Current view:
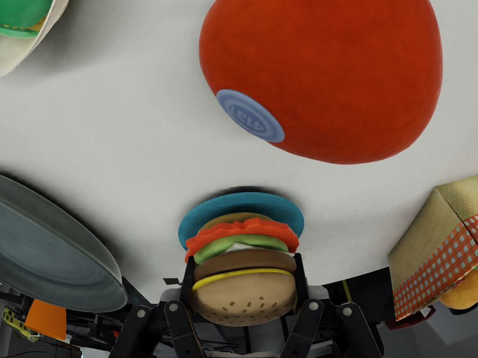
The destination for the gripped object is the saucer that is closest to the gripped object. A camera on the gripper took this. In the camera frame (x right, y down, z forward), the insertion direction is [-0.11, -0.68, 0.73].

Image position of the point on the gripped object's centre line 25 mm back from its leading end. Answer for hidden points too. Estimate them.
(241, 265)
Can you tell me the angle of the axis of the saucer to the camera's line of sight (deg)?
57
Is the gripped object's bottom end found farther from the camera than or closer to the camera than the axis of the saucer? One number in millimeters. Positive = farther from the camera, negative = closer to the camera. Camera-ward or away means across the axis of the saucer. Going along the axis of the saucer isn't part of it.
-7.9
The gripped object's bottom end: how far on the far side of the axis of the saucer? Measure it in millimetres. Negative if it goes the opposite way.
-7.9
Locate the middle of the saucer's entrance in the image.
(243, 236)
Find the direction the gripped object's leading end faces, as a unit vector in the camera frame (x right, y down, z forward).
[-0.10, -0.69, 0.72]
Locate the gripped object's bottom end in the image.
(238, 235)
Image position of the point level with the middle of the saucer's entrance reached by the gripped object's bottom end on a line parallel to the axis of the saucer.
(237, 231)
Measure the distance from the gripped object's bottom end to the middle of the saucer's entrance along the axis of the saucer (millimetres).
3.2
